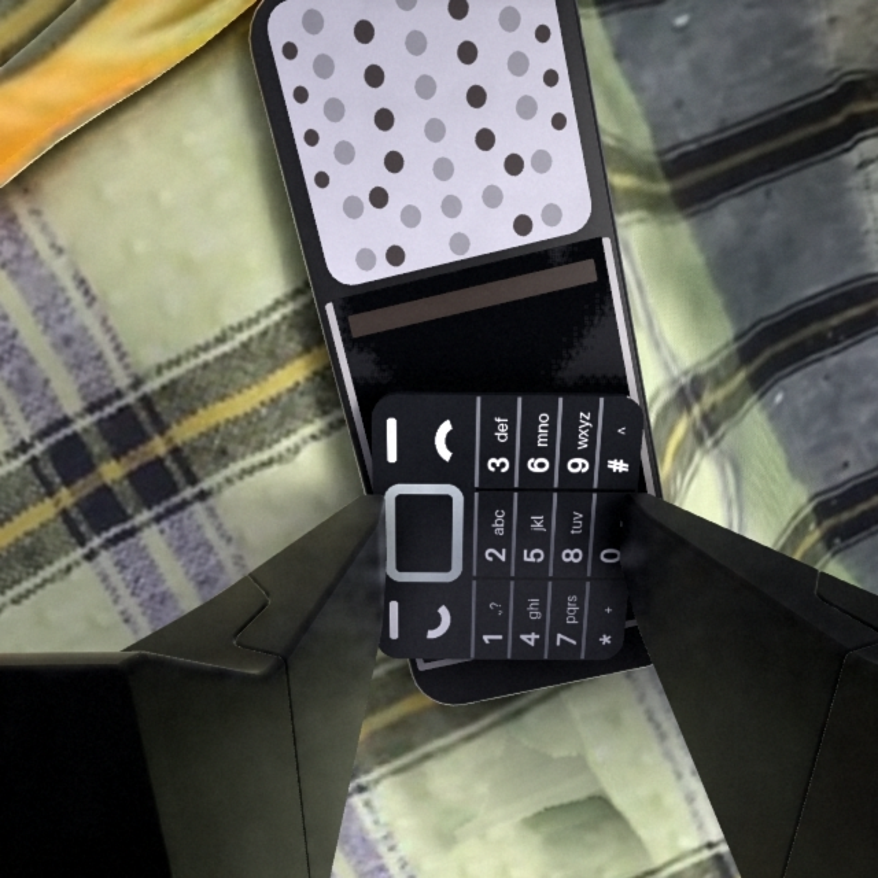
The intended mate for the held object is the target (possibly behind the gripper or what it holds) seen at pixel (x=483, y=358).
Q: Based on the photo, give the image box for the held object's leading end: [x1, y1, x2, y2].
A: [372, 390, 641, 651]
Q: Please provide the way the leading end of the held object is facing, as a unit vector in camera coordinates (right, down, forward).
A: [0.00, -0.27, 0.96]
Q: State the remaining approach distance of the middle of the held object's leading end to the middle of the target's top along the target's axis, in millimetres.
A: Hard to tell from nearly end-on: probably 0 to 9 mm. A look from the side would help.
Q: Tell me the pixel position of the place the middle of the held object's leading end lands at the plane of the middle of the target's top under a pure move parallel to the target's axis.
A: (500, 522)
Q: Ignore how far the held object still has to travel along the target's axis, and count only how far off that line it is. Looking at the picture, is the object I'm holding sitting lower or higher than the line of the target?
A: lower
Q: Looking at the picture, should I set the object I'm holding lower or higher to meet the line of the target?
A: higher
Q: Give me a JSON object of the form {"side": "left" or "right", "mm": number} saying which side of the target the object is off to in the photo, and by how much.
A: {"side": "right", "mm": 3}
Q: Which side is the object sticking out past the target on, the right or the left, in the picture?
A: right
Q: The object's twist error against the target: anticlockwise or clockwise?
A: The twist error is clockwise.
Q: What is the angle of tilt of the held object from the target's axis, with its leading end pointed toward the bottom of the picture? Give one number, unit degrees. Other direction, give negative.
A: -4.7
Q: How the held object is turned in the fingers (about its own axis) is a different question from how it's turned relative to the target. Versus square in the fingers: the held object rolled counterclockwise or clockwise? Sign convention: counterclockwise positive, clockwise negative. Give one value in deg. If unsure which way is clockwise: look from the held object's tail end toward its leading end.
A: -0.7
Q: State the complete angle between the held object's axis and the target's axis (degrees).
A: 4.7
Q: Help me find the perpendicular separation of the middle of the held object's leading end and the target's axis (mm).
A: 28
